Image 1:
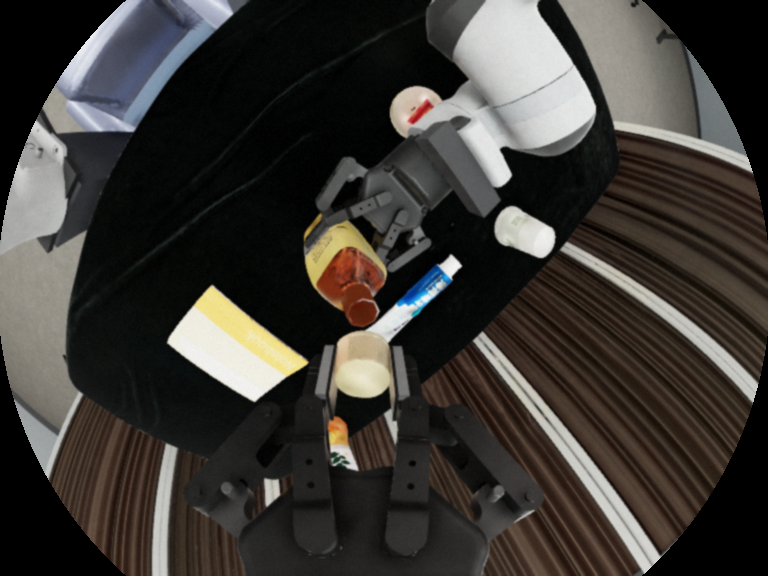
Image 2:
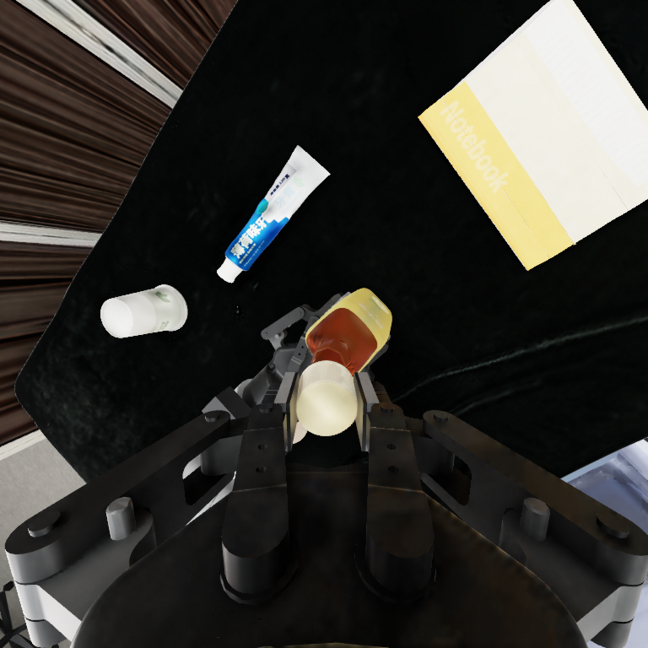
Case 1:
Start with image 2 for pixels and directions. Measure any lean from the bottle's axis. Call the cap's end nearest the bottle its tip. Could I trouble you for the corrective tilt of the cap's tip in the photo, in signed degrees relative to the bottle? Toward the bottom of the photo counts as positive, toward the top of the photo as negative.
+3°
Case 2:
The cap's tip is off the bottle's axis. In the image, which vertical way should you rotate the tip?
Down
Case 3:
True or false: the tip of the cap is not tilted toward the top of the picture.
False
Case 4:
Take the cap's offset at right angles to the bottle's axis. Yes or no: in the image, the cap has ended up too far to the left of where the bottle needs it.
No
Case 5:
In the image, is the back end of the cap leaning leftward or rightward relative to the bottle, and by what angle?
Rightward, 14°
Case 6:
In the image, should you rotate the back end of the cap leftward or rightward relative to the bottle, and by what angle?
Leftward, 14°
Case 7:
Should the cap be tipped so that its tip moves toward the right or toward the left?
Its tip should move toward the right.
